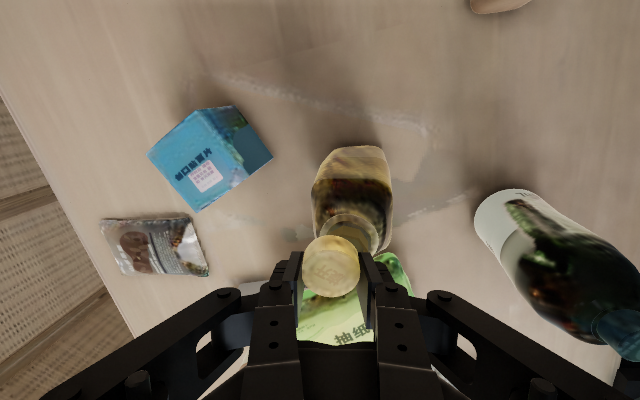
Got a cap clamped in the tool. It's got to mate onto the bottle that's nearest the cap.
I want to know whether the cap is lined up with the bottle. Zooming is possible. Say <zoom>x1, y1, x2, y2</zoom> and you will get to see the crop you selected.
<zoom>260, 200, 400, 340</zoom>
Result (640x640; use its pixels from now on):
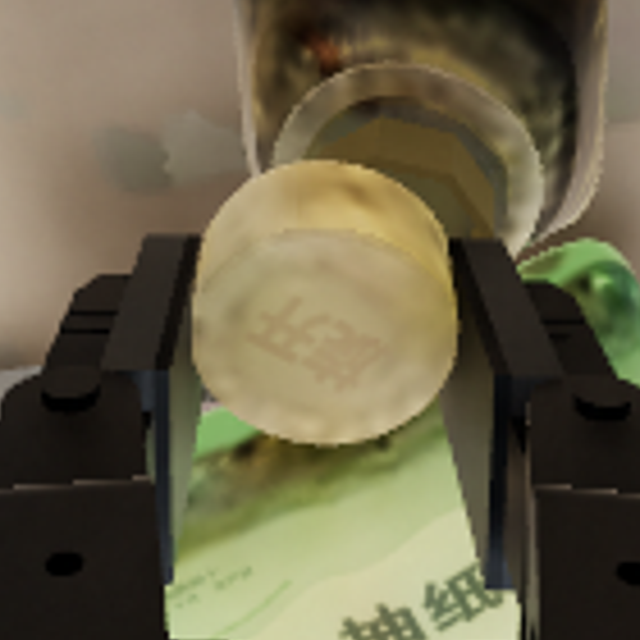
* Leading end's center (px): (323, 266)
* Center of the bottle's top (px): (393, 245)
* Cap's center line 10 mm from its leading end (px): (327, 316)
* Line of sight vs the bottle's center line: 33°
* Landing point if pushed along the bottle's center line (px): (329, 240)
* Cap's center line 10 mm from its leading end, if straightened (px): (312, 316)

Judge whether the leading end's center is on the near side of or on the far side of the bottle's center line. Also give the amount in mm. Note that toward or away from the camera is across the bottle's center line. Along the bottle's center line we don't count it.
Far side, 1.1 mm

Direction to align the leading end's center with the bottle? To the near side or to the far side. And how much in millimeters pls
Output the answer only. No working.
Near side, 1.1 mm

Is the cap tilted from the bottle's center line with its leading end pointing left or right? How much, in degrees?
Left, 9°
